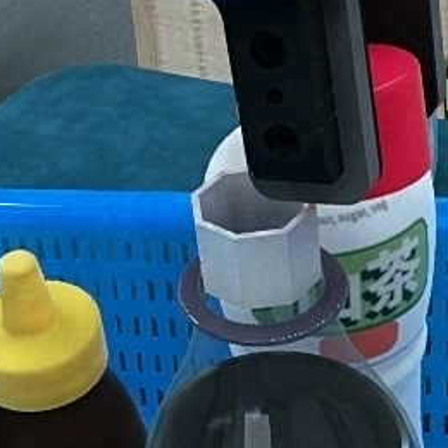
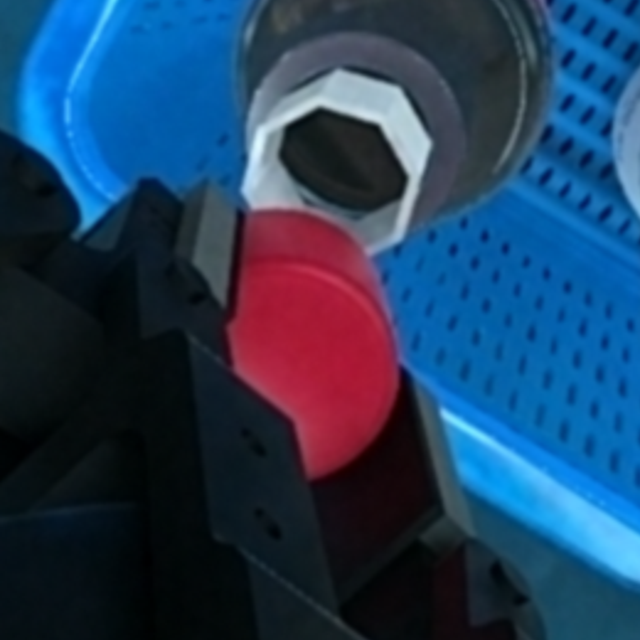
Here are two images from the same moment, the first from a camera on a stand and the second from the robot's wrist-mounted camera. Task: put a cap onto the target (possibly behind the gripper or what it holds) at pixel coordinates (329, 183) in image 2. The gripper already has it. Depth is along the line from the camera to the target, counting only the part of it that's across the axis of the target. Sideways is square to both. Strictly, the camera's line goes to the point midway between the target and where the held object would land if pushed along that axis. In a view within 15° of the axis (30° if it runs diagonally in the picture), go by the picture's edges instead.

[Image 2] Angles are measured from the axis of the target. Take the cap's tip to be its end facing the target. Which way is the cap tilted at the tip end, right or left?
Left
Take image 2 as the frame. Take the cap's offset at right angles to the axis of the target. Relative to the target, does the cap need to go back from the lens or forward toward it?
Forward toward the lens, 18.2 mm.
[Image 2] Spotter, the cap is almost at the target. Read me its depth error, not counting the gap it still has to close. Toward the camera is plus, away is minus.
-18.2 mm
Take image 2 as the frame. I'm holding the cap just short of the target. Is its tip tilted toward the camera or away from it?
Away from the camera.
